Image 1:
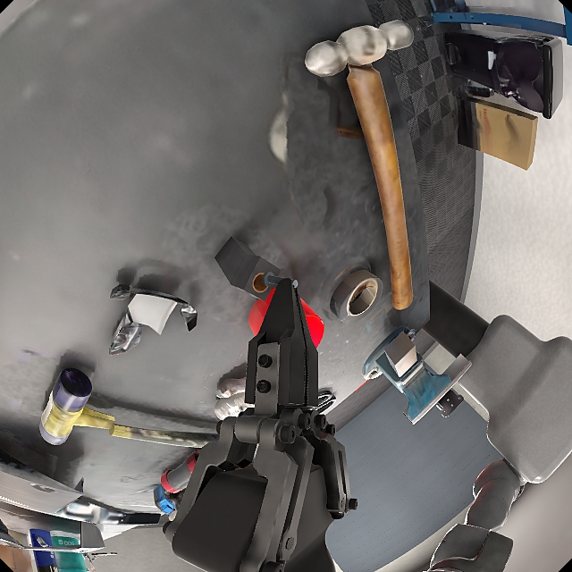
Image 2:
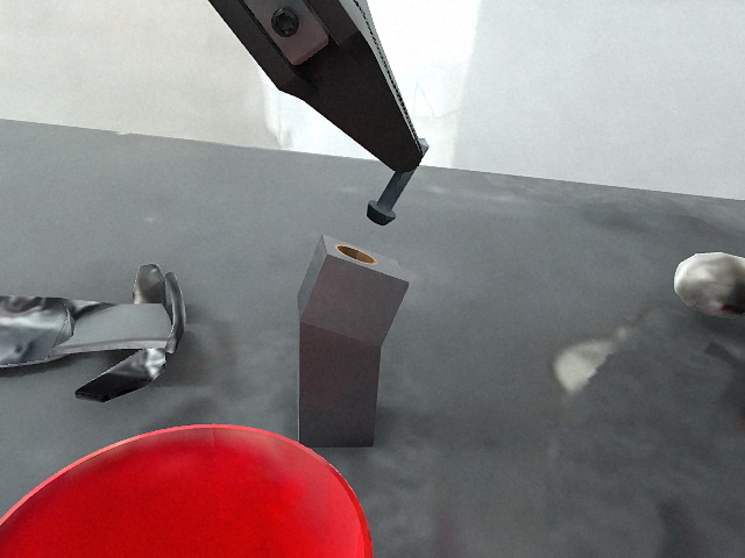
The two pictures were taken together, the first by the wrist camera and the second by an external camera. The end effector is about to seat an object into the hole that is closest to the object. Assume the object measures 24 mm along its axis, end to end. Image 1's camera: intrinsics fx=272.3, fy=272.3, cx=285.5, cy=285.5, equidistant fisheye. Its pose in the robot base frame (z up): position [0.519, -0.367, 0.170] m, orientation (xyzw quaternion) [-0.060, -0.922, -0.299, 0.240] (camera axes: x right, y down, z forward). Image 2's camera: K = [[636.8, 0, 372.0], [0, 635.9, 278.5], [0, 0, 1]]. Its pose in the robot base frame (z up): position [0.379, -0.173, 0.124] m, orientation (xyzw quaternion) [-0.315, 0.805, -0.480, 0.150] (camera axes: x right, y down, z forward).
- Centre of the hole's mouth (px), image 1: [261, 282]
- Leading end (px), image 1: [264, 278]
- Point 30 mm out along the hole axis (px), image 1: [290, 291]
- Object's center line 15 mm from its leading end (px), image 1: [284, 281]
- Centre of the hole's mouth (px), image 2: [356, 254]
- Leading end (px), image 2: [375, 221]
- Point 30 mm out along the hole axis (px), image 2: [404, 138]
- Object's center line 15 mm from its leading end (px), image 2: [405, 169]
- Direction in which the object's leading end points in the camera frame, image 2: [-0.48, 0.78, 0.40]
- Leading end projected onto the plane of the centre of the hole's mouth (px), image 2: [362, 252]
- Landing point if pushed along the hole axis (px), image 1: [257, 276]
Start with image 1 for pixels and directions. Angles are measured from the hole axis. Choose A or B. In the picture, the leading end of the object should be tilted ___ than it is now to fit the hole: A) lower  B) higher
B
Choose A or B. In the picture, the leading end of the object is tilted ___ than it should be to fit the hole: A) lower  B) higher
A
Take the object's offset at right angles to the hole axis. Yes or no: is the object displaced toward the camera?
Yes
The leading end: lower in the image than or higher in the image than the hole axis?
Higher
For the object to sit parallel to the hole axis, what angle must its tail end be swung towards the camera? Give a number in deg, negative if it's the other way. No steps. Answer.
+11
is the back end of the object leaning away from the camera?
yes
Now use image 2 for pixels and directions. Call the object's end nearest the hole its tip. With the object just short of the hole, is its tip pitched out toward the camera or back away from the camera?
Back away from the camera
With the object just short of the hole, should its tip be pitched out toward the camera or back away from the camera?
Out toward the camera
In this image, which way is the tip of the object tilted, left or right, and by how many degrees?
Left, 7 degrees
